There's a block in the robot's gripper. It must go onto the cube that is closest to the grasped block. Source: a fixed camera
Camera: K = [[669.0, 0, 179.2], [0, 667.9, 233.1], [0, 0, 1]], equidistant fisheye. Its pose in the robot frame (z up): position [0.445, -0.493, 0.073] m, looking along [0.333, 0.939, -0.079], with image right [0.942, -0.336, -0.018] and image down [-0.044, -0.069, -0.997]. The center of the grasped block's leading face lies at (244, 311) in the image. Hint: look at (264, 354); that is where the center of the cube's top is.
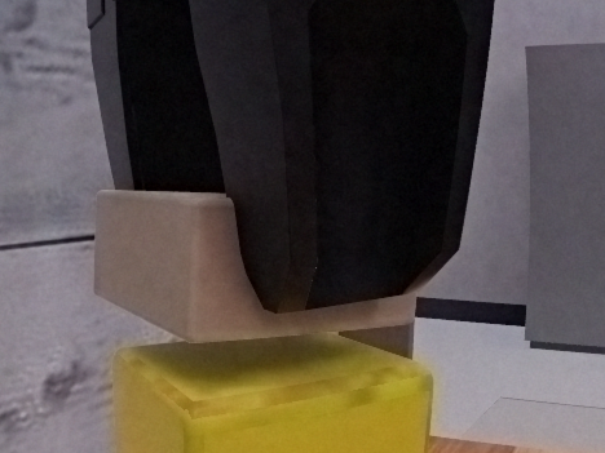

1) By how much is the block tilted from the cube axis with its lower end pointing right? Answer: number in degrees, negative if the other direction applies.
-3.1
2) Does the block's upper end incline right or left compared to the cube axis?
Right
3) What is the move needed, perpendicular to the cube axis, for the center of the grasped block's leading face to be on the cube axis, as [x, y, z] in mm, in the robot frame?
[0.3, -4.7, 0.0]
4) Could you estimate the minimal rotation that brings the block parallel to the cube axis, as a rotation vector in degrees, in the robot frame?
[0, -3, 0]
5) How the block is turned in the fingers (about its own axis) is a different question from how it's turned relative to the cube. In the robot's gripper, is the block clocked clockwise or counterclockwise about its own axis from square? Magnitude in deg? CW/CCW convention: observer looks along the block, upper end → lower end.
5.6° counterclockwise
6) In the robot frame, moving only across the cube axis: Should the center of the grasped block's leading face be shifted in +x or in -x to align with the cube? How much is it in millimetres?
0 mm
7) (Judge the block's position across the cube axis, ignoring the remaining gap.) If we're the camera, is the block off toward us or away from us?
away from us
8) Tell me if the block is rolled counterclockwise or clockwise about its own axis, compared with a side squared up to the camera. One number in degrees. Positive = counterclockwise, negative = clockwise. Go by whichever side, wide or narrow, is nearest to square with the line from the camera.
31.1
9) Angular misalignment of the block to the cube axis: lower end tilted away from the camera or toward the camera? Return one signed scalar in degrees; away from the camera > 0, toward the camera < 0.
-1.4
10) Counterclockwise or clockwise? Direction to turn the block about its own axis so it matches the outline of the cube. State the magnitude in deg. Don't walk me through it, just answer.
5.4° clockwise
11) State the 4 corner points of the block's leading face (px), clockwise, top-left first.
(91, 296), (278, 289), (417, 325), (188, 345)
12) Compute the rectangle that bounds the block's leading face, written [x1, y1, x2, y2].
[91, 289, 417, 345]
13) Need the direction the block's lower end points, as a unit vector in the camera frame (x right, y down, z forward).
[-0.04, 1.00, 0.06]
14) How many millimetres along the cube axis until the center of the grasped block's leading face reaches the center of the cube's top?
4 mm
